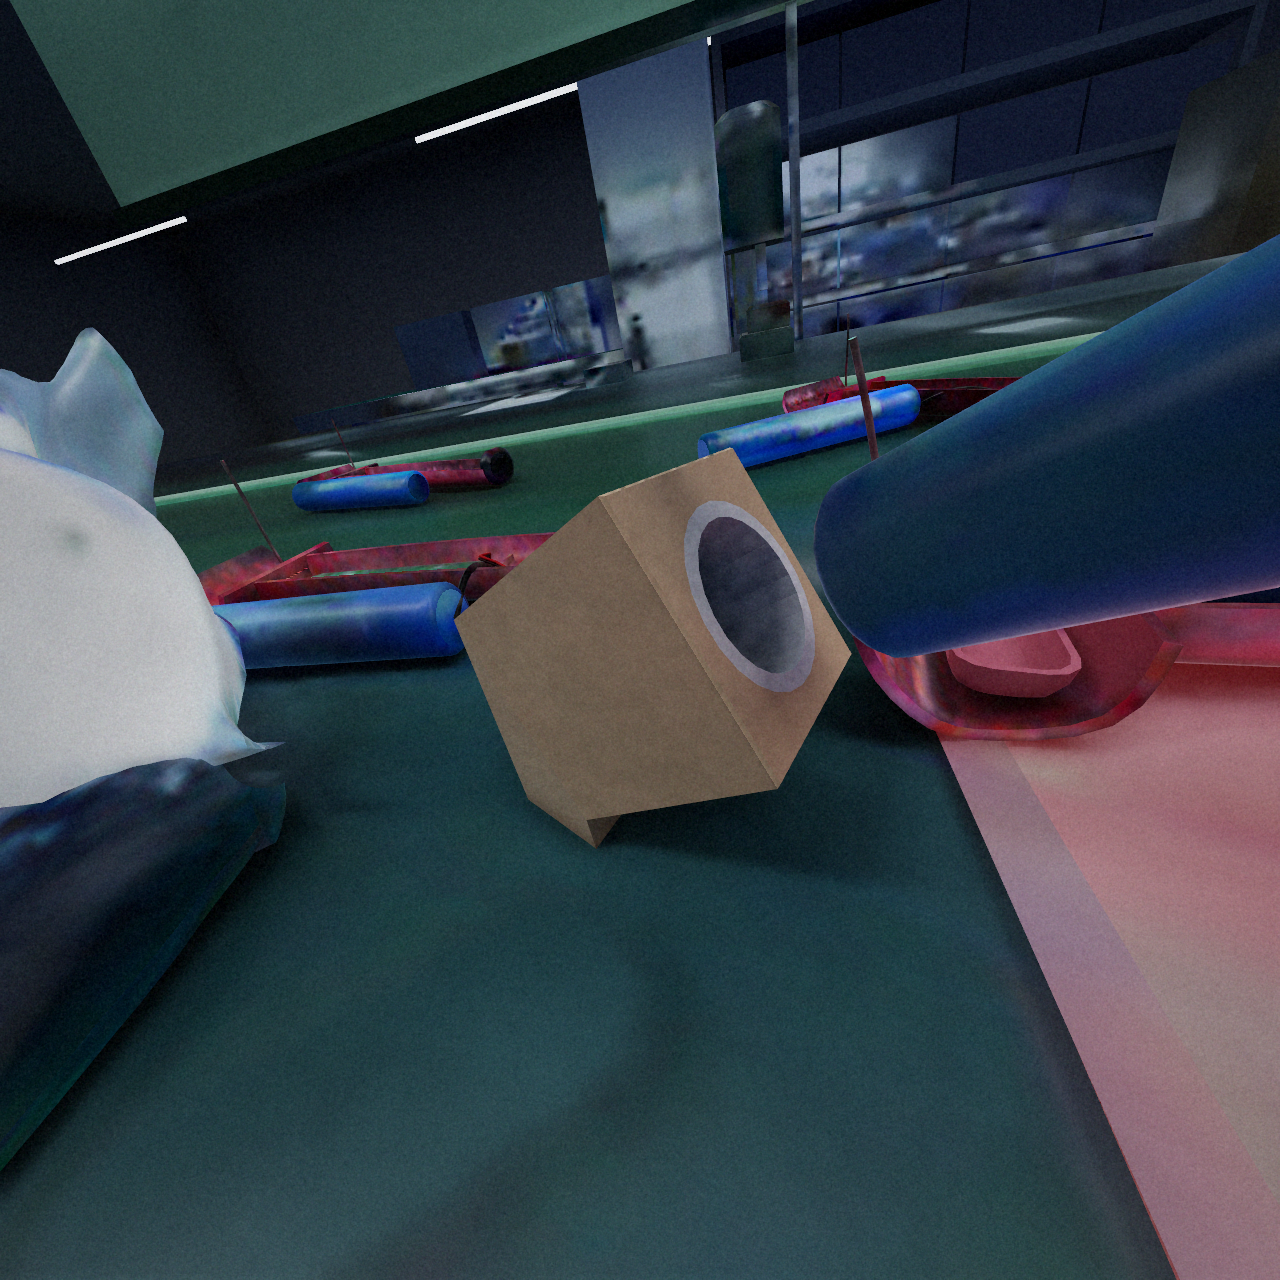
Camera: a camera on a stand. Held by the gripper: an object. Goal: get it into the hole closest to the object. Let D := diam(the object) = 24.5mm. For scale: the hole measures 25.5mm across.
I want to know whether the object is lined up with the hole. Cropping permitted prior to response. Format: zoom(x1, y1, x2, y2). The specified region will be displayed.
zoom(540, 240, 1190, 890)
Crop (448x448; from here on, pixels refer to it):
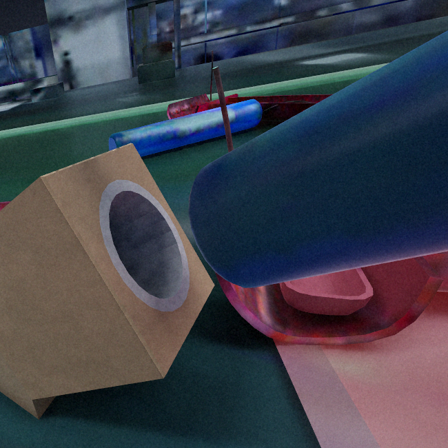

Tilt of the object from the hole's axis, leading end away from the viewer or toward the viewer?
away

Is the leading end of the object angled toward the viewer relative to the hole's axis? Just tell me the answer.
no

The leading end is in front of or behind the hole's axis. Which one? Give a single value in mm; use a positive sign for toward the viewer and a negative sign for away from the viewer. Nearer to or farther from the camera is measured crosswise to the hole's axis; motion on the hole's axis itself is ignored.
-1.3

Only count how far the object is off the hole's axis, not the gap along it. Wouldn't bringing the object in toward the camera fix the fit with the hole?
Yes

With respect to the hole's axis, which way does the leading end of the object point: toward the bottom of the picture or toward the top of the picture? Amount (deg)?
up, 3.3 degrees

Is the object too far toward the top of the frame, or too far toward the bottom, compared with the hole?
Too far toward the bottom

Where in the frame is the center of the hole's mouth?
(149, 243)

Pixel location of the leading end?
(226, 227)

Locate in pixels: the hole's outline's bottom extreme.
(174, 296)

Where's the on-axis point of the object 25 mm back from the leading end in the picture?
(390, 167)

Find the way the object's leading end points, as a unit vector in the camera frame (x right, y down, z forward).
[-0.51, 0.21, 0.83]

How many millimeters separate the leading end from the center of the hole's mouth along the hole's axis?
15.8 mm

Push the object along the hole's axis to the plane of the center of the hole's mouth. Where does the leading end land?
(158, 257)
